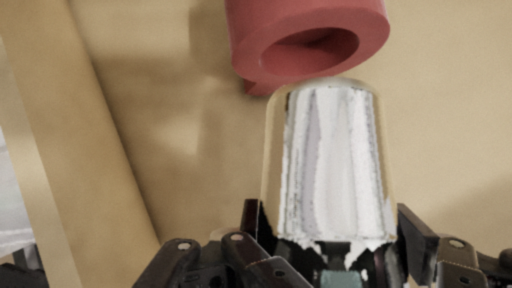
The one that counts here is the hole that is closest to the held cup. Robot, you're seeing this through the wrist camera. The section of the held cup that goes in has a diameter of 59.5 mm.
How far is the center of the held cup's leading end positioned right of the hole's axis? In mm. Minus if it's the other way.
3.8

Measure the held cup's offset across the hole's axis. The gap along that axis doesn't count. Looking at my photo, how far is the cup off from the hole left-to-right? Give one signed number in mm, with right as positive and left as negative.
+3.8 mm

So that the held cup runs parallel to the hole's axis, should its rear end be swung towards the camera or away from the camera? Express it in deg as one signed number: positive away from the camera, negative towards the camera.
5

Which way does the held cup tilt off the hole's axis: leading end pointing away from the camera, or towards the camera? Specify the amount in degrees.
away, 5 degrees

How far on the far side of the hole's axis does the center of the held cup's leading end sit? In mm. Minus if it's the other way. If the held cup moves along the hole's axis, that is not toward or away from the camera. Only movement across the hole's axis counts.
-20.1

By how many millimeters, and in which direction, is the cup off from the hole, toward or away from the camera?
20.1 mm toward the camera
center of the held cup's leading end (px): (322, 97)
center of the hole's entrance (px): (308, 55)
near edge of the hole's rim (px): (303, 30)
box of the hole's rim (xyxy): [259, 27, 359, 76]
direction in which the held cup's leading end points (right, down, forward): [0.02, -0.97, 0.23]
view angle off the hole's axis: 65 degrees
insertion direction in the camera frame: [-0.13, -0.97, 0.18]
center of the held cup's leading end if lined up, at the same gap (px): (317, 108)
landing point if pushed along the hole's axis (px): (311, 38)
